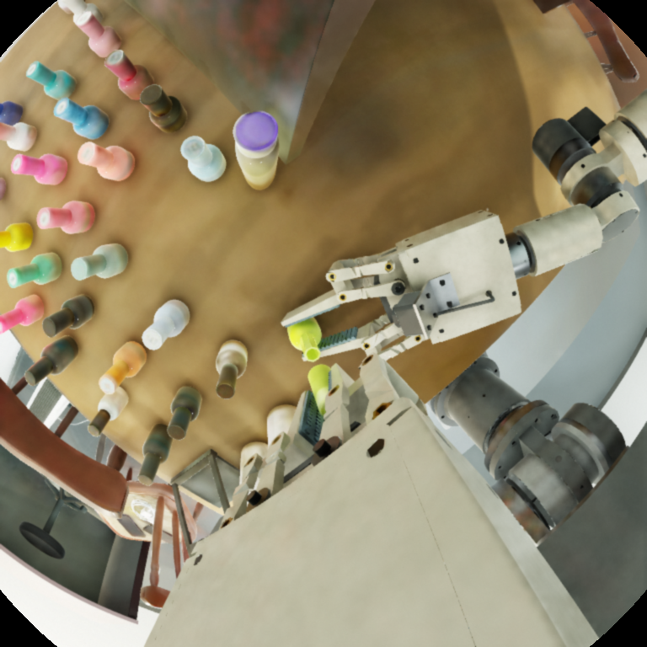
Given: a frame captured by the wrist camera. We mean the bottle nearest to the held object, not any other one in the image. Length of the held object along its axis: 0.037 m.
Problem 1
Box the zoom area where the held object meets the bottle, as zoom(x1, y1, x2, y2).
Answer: zoom(290, 320, 390, 420)
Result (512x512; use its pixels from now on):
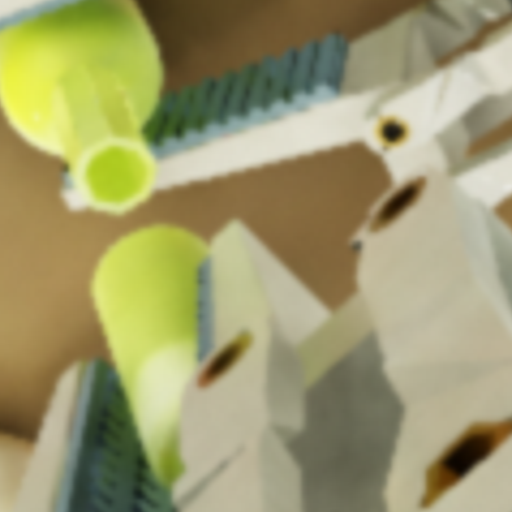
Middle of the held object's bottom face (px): (154, 278)
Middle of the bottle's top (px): (115, 175)
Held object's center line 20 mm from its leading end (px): (191, 364)
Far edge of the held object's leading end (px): (172, 327)
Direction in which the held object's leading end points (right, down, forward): [-0.23, -0.36, 0.90]
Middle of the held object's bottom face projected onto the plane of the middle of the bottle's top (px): (115, 173)
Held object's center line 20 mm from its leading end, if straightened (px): (184, 358)
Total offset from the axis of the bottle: 0 mm
